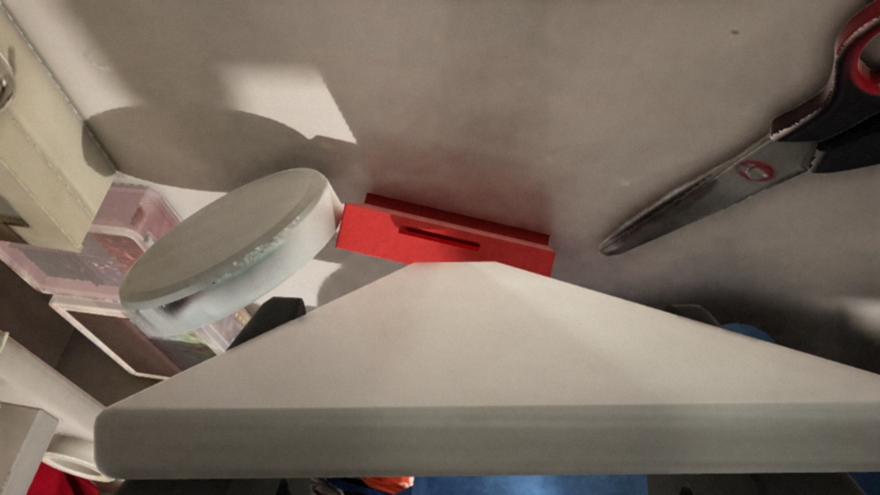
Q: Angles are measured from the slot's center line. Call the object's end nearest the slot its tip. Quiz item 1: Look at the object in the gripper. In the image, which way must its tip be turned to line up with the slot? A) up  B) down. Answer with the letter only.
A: A

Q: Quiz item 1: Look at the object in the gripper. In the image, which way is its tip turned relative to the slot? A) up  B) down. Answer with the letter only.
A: B

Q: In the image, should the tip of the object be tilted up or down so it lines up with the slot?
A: up

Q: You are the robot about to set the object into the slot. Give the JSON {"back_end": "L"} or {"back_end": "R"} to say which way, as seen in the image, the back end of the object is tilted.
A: {"back_end": "R"}

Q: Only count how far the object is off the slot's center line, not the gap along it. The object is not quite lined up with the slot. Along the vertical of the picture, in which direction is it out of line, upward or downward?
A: Downward

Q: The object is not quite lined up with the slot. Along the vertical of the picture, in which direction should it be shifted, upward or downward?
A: Upward

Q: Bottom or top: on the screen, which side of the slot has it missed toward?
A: bottom

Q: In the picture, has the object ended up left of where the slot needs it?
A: No

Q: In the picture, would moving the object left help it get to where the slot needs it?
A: Yes

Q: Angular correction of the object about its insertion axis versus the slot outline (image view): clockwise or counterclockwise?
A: clockwise
